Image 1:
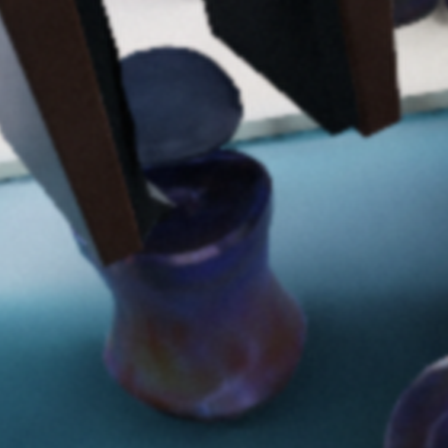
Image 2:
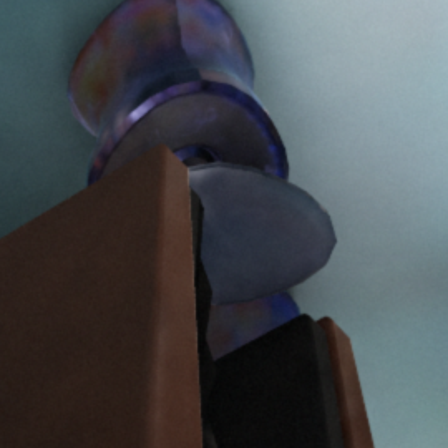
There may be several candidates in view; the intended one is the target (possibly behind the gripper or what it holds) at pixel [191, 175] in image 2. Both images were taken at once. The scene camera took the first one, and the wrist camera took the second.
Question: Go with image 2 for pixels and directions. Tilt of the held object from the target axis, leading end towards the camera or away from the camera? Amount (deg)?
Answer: 2° towards

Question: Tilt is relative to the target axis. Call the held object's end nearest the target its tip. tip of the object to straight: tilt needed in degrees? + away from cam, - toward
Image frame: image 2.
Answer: +2°

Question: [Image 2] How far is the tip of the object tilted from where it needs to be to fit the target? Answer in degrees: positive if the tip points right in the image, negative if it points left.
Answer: +12°

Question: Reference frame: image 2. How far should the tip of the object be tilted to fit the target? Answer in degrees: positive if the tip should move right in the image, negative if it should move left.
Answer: -12°

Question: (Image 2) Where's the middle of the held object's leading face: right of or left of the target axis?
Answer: right

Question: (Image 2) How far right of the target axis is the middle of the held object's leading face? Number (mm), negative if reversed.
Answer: +2.8

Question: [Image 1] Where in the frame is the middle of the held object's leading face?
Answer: (154, 111)

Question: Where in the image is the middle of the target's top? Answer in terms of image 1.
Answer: (170, 200)

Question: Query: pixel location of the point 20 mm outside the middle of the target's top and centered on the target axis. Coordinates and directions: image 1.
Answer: (130, 41)

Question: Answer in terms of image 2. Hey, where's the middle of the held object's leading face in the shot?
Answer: (234, 231)

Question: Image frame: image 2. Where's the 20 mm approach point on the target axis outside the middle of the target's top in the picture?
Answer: (228, 309)

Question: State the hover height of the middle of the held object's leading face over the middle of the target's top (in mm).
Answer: 9.8

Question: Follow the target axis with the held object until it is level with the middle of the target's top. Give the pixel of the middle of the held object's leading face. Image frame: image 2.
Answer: (216, 170)

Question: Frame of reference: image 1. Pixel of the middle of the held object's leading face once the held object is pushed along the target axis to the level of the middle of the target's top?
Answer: (173, 186)

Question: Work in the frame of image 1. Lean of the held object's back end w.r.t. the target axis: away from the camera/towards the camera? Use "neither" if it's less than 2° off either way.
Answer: towards

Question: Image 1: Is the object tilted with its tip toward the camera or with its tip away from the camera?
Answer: It's tilted 12° with its tip away from the camera.
